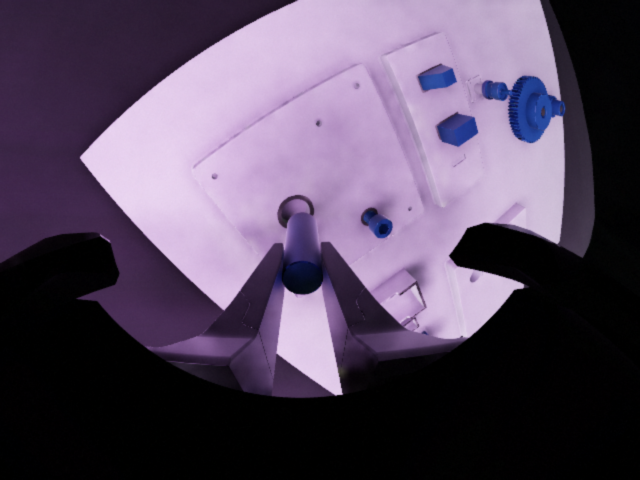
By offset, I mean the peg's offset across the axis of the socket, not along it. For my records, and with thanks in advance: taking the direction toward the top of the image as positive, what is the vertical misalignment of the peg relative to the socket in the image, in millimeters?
-1.6 mm
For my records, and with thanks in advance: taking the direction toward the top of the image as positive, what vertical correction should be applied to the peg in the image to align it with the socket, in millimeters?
+1.6 mm
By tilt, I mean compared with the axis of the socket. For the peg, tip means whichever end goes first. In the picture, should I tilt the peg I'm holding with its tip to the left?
Yes
